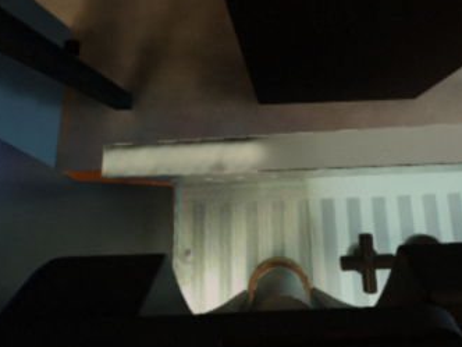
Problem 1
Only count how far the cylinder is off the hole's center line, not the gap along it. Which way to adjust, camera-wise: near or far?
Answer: Far.

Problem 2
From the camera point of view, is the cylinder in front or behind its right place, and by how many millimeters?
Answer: In front, 2.5 mm

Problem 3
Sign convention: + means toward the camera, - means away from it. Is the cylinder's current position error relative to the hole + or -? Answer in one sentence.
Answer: The error is +.

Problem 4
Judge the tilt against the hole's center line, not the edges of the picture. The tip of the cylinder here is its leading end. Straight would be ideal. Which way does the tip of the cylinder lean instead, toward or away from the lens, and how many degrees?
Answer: Away from the lens, 6°

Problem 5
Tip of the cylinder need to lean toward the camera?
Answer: Yes

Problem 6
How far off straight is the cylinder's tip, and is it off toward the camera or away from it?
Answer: 6°, away from the camera
